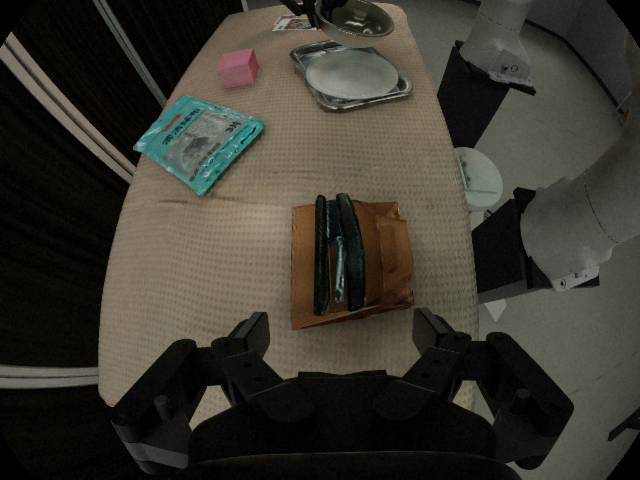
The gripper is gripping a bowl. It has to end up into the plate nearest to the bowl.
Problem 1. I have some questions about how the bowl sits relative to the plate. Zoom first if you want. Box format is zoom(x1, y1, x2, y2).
zoom(250, 0, 430, 180)
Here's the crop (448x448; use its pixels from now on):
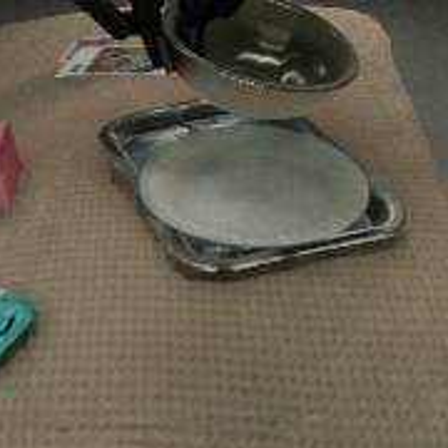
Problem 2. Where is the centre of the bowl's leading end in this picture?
(245, 89)
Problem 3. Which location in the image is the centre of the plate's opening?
(255, 177)
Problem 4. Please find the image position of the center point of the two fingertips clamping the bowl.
(175, 58)
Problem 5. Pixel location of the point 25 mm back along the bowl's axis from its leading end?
(253, 64)
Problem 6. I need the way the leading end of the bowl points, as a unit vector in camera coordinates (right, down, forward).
[-0.15, 0.14, 0.98]
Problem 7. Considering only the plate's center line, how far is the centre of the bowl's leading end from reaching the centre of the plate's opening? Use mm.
Hard to tell from this far: about 32 to 88 mm. A closer look would help.
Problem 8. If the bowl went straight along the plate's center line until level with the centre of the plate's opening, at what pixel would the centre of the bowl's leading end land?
(245, 174)
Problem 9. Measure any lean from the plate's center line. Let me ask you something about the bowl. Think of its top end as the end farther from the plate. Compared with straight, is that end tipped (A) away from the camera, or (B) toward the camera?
B
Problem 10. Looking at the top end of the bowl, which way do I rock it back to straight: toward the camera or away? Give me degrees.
Away from the camera, 10°
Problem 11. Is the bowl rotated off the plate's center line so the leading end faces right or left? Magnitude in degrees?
left, 13°
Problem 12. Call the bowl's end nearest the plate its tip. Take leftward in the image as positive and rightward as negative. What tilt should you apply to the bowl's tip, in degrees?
-13°
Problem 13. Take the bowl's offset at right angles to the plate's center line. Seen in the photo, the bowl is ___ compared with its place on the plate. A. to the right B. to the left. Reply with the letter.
B
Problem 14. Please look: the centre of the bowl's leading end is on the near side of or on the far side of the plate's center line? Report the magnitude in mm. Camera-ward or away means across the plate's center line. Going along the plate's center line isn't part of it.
Can't tell exactly from this view: probably between 9.0 mm to the near side and 7.0 mm to the far side. A closer look or another angle would help.
